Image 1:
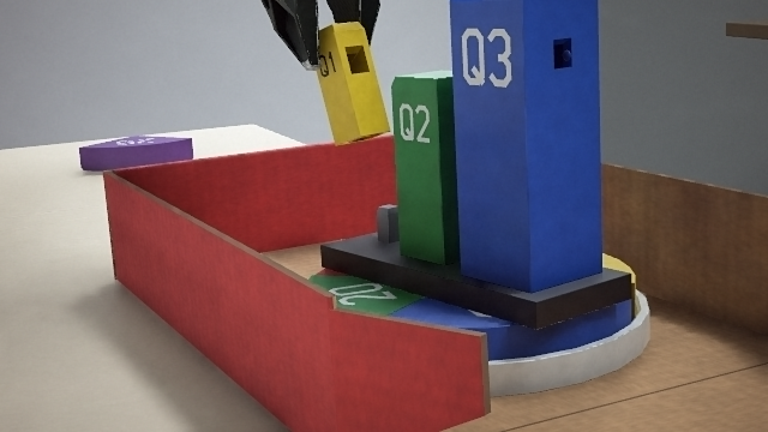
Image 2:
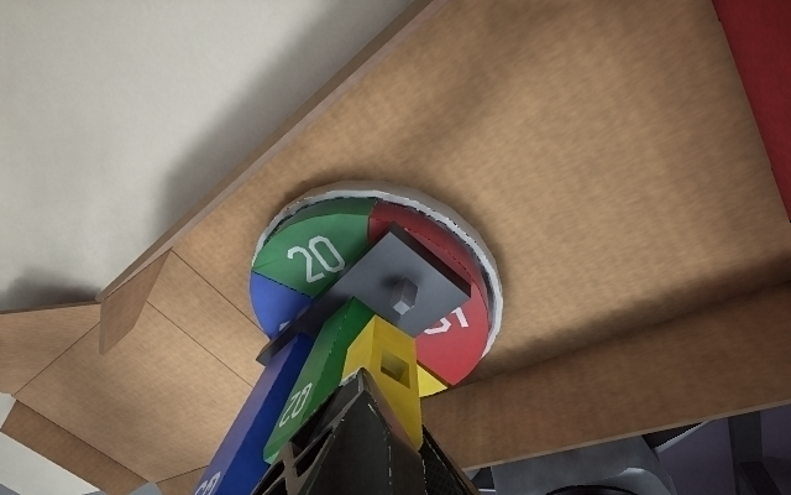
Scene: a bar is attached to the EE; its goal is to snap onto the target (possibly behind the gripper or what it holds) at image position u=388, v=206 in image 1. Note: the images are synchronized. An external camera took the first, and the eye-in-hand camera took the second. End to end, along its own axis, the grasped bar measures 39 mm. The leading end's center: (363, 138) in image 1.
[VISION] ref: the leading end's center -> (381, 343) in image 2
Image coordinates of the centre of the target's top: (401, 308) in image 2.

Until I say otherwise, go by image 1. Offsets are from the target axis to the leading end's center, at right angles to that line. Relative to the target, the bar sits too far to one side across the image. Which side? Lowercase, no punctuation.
left

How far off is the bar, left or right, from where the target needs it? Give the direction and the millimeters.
7.3 mm left

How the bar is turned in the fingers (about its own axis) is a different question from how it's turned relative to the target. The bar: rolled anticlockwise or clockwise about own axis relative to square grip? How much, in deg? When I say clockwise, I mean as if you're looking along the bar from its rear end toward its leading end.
Anticlockwise, 14°

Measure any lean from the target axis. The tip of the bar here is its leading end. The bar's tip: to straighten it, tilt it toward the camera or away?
Away, by 13°.

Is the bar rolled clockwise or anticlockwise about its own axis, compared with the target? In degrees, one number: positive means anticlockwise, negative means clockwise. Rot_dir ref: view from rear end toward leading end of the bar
+5

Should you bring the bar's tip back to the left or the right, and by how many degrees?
The left, 11°
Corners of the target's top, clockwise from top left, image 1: (376, 206), (390, 203), (400, 205), (387, 208)
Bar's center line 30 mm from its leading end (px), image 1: (341, 52)
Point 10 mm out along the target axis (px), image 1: (387, 177)
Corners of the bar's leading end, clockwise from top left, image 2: (375, 313), (415, 339), (387, 372), (347, 348)
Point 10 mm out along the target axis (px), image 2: (396, 328)
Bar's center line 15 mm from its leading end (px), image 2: (379, 378)
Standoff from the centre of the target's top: 23.8 mm
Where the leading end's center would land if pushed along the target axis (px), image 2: (395, 291)
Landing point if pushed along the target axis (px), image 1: (367, 207)

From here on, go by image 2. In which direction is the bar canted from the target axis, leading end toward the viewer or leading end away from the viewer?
Away

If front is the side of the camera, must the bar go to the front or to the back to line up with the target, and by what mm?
To the back, 6.6 mm.

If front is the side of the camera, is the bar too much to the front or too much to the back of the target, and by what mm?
Too much to the front, 6.6 mm.
